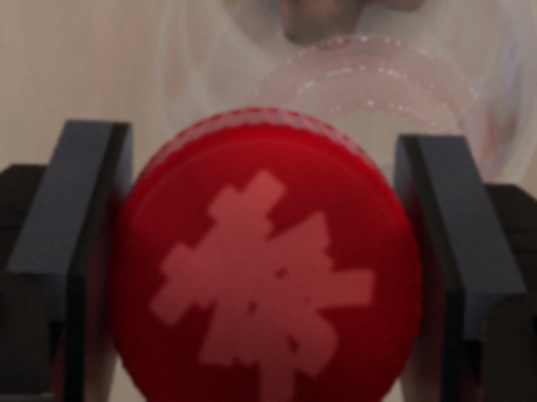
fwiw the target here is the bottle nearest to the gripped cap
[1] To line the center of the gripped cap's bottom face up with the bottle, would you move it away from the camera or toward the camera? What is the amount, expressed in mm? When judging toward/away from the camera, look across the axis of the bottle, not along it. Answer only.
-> away, 0.6 mm
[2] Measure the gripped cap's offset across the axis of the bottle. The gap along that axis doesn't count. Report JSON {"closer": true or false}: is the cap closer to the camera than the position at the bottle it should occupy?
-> {"closer": true}
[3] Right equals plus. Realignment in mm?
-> 11.6 mm
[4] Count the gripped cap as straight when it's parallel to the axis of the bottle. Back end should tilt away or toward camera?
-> away
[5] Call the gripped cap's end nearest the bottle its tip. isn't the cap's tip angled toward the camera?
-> no
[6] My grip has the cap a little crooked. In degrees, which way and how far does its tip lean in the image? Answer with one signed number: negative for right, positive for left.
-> 3°
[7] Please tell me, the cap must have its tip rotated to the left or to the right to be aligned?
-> To the right.
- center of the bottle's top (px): [371, 212]
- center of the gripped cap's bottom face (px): [261, 256]
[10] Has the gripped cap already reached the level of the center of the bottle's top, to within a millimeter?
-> no
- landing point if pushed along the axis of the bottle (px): [265, 207]
